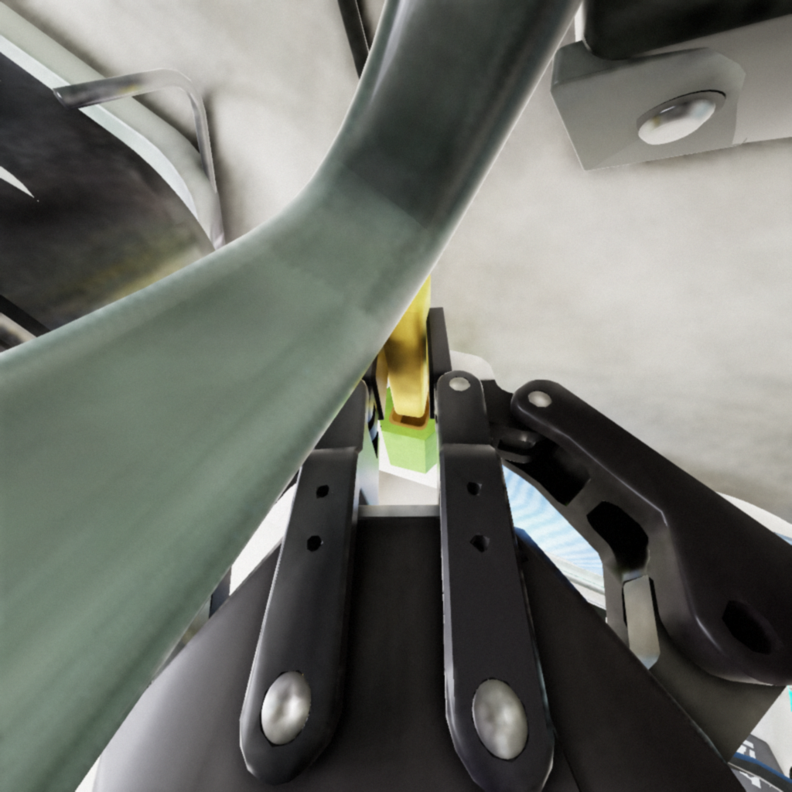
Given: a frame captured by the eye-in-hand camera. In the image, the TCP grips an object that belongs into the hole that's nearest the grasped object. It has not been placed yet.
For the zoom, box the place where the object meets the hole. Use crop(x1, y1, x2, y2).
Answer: crop(310, 270, 520, 480)
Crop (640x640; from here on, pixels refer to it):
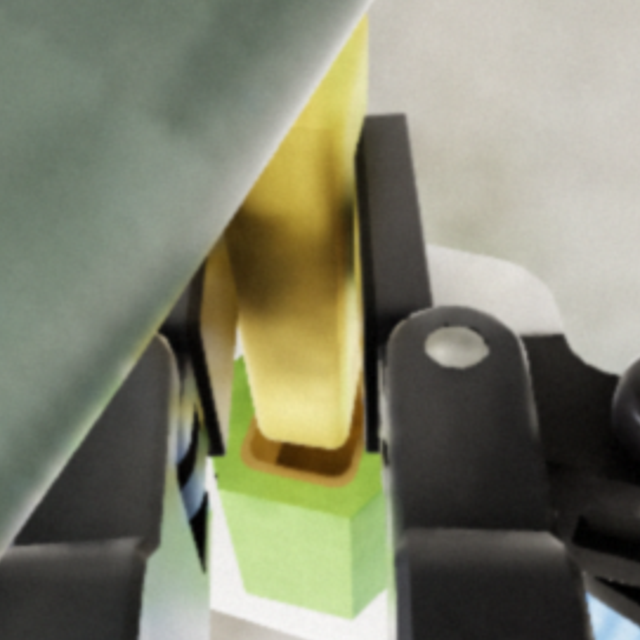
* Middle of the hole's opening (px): [313, 411]
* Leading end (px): [312, 393]
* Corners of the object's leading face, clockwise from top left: [282, 338], [362, 348], [344, 454], [259, 442]
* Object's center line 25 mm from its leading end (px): [305, 314]
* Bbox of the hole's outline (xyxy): [244, 350, 378, 480]
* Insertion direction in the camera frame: [0.10, 0.61, 0.78]
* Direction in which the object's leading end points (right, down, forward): [0.09, 0.51, 0.86]
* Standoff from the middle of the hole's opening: 1 mm
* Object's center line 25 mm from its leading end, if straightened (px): [304, 298]
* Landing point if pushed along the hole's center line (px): [312, 397]
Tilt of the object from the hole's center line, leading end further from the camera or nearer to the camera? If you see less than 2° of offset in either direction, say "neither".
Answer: Further
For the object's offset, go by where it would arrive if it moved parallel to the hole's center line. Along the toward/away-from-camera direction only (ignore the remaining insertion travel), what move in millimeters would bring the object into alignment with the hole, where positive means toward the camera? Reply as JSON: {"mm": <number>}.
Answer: {"mm": 3}
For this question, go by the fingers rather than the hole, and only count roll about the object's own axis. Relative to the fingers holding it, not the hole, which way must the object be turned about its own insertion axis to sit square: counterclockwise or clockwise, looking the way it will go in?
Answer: Counterclockwise
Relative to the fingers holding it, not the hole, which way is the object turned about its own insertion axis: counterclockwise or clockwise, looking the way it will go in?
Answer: Clockwise
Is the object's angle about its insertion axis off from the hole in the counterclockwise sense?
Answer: Yes.
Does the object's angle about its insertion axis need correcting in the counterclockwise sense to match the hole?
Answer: No.
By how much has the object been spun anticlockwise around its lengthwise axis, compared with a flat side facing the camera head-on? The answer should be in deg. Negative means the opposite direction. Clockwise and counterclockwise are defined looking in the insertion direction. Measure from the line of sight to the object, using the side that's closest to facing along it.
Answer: -14
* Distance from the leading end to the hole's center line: 3 mm
